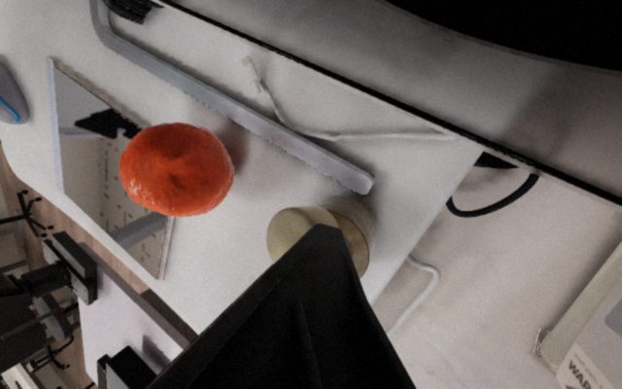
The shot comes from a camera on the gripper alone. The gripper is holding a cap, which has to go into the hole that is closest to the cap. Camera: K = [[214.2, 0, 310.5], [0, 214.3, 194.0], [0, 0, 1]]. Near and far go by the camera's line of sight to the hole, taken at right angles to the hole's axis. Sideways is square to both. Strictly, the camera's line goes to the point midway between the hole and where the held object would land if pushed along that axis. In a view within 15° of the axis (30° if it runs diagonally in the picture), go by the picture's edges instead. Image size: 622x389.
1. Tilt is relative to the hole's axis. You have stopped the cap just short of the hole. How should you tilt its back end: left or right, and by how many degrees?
Right, 16°
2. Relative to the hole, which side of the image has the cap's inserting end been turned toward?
Right
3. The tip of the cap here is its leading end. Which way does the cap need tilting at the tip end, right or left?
Left
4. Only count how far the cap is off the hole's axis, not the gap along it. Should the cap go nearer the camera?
No
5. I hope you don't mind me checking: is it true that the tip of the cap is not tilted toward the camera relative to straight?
Yes
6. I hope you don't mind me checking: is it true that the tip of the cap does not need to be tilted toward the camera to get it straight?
No
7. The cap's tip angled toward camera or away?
away
